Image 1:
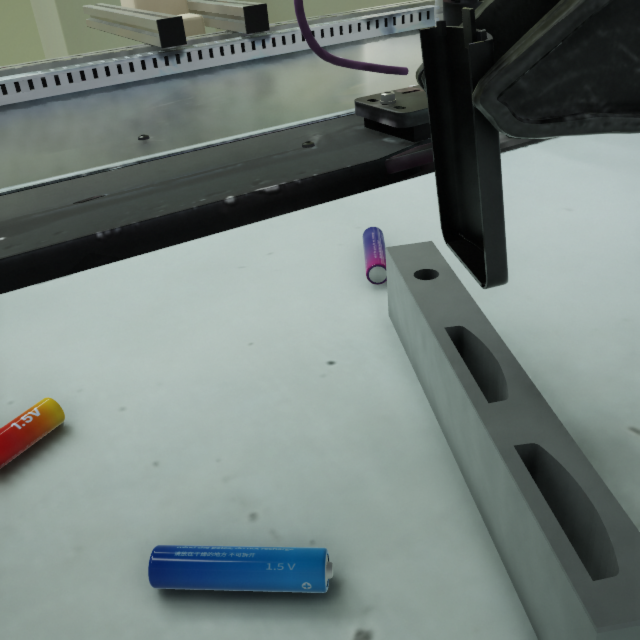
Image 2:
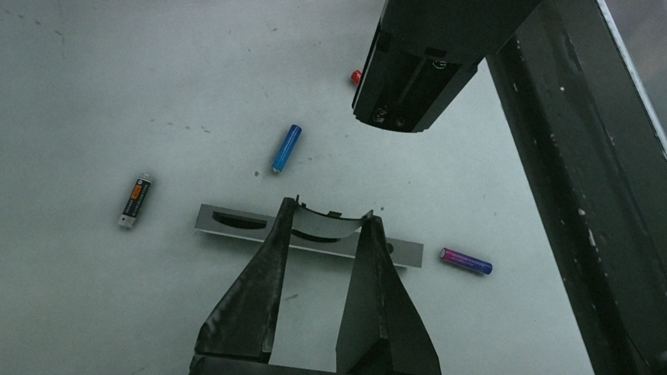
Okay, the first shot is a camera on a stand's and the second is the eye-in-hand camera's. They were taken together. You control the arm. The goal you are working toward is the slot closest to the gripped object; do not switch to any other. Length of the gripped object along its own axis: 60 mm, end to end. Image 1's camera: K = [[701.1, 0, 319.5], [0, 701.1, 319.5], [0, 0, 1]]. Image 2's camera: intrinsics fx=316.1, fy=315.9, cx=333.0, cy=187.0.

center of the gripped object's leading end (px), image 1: [478, 262]
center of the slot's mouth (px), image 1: [479, 359]
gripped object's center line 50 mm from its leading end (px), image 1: [461, 59]
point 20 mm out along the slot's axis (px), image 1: [481, 296]
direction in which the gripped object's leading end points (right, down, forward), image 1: [0.18, 0.87, 0.46]
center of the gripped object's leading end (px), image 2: [318, 230]
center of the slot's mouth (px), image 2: [314, 235]
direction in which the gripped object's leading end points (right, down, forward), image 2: [-0.18, 0.30, 0.94]
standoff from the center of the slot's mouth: 29.9 mm
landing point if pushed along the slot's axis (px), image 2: [315, 234]
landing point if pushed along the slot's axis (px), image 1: [476, 359]

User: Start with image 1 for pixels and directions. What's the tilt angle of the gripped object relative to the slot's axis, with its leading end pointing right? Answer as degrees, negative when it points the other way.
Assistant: 5.5

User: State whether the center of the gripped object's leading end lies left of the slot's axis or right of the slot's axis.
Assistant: left
